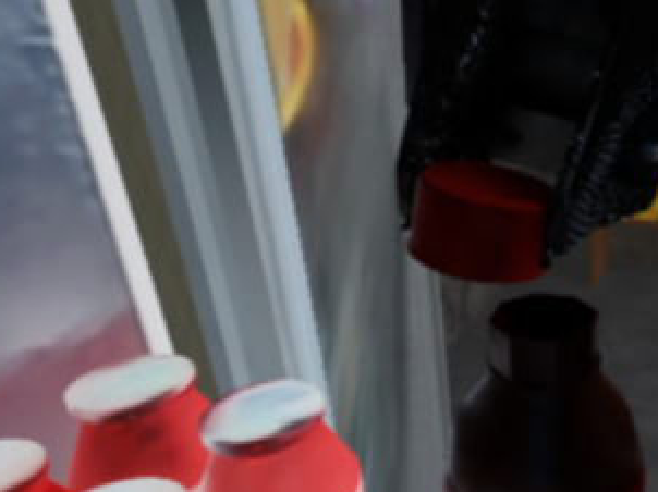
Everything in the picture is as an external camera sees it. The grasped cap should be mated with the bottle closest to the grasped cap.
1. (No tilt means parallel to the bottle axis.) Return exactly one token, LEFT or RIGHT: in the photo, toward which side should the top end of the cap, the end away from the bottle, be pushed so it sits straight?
LEFT
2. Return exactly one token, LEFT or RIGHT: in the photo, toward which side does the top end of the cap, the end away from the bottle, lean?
RIGHT
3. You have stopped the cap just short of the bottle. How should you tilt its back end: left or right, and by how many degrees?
Left, 10°
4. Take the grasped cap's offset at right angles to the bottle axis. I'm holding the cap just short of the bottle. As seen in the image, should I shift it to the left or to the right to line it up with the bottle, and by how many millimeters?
To the right, 13 mm
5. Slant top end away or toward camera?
away
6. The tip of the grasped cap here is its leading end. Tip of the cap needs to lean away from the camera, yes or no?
No
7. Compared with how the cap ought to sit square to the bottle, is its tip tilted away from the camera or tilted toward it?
Away from the camera
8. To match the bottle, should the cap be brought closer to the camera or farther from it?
Closer
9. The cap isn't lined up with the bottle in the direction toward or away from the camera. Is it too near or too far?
Too far
